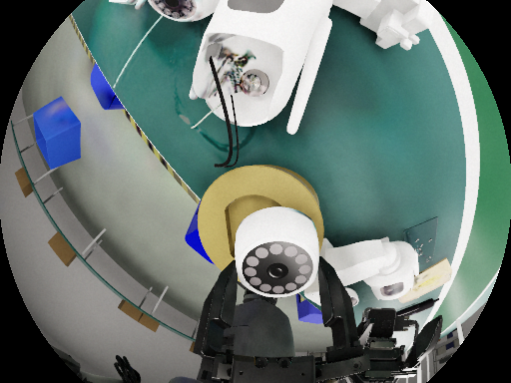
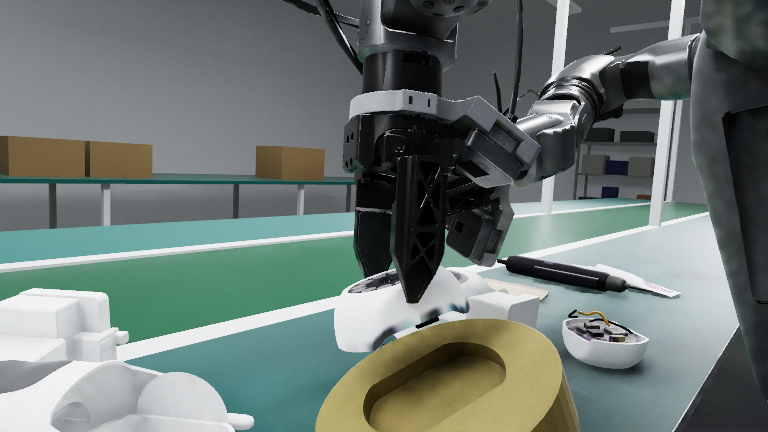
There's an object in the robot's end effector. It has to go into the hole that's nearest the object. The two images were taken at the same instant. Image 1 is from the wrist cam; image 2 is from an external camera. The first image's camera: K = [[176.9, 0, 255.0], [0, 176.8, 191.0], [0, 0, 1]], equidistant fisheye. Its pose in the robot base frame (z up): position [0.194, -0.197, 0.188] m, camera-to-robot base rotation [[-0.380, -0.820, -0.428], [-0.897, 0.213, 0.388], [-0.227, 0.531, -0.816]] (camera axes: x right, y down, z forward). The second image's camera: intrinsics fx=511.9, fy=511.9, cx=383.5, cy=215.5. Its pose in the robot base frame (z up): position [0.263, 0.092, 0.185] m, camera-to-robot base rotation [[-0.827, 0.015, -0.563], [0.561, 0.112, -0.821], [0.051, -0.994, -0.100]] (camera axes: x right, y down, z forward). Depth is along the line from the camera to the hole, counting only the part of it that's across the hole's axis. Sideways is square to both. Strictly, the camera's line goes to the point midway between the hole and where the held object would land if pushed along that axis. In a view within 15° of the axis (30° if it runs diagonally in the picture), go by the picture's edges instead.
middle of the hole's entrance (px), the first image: (255, 234)
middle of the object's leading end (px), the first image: (277, 250)
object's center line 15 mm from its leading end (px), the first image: (277, 260)
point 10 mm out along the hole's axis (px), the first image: (252, 237)
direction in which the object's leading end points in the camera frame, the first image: [0.11, -0.25, 0.96]
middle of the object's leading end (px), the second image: (403, 324)
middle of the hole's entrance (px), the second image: (432, 384)
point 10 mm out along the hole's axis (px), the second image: (426, 369)
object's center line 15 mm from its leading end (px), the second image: (396, 301)
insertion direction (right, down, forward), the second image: [0.34, 0.91, 0.22]
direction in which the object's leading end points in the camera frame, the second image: [0.28, 0.96, 0.05]
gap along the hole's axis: 27.1 mm
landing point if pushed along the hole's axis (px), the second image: (418, 363)
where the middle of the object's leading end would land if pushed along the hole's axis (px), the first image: (281, 238)
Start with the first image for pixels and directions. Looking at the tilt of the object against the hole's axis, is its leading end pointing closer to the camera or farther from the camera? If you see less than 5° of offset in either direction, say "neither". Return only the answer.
neither
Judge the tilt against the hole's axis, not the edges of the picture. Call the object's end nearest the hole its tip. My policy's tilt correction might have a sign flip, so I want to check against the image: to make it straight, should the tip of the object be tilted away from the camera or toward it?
The tip should be tilted away from the camera.
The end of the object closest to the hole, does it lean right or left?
It leans left.
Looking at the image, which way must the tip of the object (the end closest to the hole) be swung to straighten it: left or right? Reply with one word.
right
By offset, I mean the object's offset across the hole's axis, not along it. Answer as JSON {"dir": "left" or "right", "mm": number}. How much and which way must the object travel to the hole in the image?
{"dir": "left", "mm": 26.3}
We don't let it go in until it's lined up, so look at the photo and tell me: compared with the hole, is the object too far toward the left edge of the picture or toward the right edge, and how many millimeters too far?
Toward the right edge, 26.3 mm
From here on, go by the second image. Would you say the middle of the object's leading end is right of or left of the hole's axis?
left
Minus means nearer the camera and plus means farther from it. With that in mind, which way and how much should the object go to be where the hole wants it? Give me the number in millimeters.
-27.6 mm
